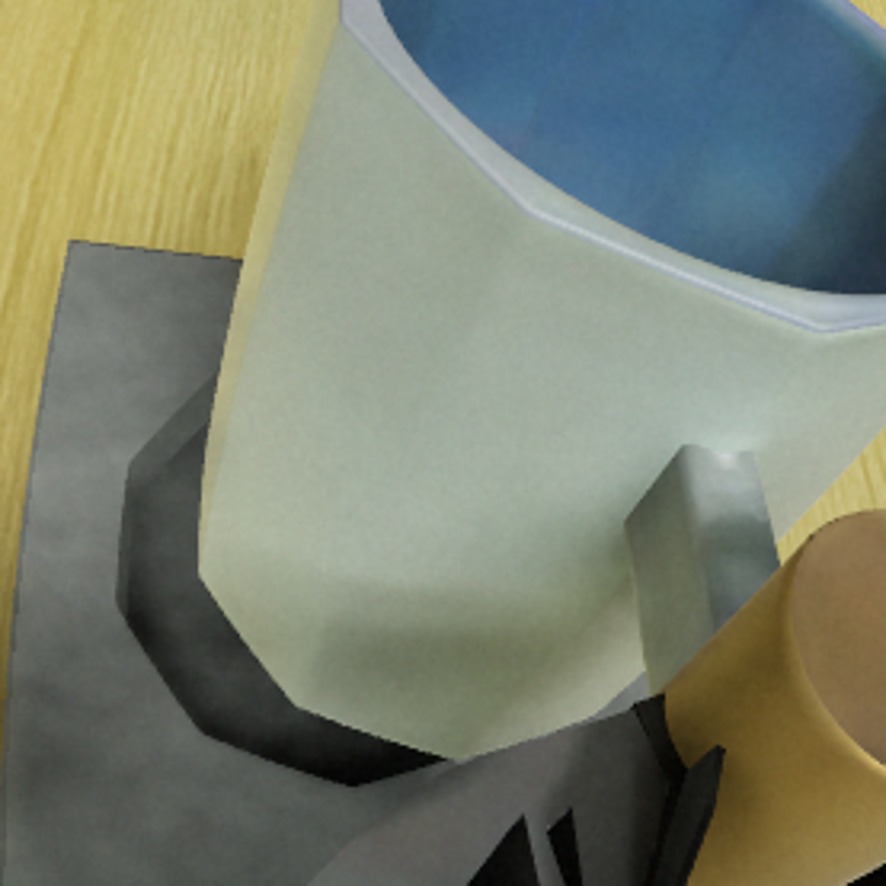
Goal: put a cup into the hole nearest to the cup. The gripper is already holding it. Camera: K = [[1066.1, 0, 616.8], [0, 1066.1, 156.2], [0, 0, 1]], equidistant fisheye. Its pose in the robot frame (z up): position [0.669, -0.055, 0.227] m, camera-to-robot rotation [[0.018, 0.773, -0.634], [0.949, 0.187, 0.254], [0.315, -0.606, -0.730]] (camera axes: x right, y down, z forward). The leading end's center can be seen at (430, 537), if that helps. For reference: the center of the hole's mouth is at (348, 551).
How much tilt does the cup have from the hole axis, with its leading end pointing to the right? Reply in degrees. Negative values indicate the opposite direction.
-1
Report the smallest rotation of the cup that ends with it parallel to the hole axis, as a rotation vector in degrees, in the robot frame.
[6, 13, 0]
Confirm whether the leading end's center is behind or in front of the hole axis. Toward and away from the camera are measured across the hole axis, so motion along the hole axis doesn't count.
behind
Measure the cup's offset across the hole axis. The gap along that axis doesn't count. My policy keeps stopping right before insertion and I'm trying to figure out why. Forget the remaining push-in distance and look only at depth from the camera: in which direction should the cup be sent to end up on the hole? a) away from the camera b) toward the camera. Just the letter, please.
b
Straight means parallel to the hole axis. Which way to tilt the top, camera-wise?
Toward the camera.
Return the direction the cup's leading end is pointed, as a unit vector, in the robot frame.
[0.23, -0.10, -0.97]
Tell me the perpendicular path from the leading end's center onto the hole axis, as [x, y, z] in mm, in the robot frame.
[-0.1, -12.7, 0.0]
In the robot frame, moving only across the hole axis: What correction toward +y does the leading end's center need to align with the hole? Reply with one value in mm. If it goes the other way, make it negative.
-13
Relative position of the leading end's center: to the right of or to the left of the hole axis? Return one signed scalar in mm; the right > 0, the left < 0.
12
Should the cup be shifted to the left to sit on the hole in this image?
Yes
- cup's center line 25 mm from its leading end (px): (474, 456)
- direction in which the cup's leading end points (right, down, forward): [-0.40, 0.75, 0.53]
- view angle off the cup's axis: 35 deg
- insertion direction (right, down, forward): [-0.32, 0.61, 0.73]
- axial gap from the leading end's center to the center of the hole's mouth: 14 mm
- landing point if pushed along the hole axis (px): (417, 560)
